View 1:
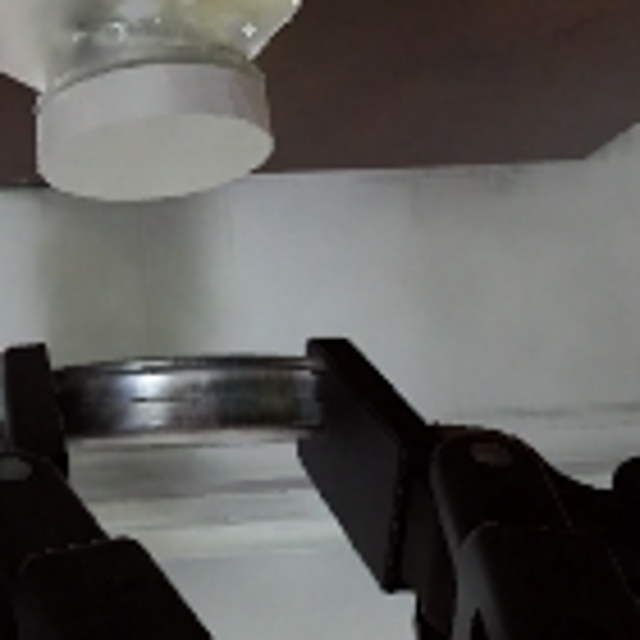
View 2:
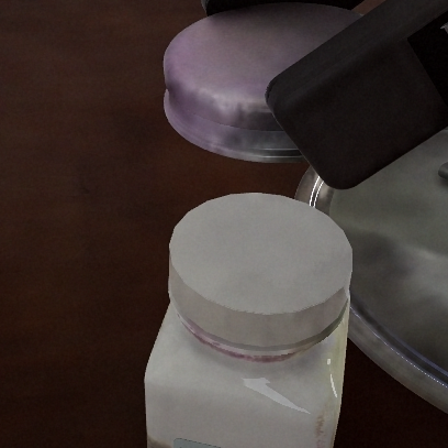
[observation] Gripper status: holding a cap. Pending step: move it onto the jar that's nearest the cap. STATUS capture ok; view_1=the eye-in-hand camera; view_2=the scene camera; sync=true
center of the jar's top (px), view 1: (155, 161)
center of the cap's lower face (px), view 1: (177, 368)
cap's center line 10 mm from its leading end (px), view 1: (181, 434)
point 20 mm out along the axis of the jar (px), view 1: (167, 276)
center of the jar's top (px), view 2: (260, 246)
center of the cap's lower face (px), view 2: (282, 98)
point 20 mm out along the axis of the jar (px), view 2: (267, 168)
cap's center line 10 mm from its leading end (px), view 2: (281, 49)
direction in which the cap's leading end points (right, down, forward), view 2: [0.07, 0.86, 0.51]
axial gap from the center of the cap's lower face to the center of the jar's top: 35.4 mm
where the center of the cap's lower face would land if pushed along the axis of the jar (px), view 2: (269, 244)
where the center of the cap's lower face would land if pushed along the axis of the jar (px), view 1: (155, 157)
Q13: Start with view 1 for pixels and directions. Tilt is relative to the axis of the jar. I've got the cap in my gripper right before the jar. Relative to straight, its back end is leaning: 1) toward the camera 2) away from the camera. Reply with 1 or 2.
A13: 2
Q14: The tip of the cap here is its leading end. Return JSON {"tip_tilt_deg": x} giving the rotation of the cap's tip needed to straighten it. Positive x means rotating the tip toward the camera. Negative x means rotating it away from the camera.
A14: {"tip_tilt_deg": -5}
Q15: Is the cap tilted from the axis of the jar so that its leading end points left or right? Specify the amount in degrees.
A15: 3° right
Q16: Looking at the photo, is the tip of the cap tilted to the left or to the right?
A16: To the right.
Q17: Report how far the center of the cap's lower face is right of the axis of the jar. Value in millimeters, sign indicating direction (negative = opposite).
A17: 0.1
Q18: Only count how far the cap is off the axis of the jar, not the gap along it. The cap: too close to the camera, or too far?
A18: Too close
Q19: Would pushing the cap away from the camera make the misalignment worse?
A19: No
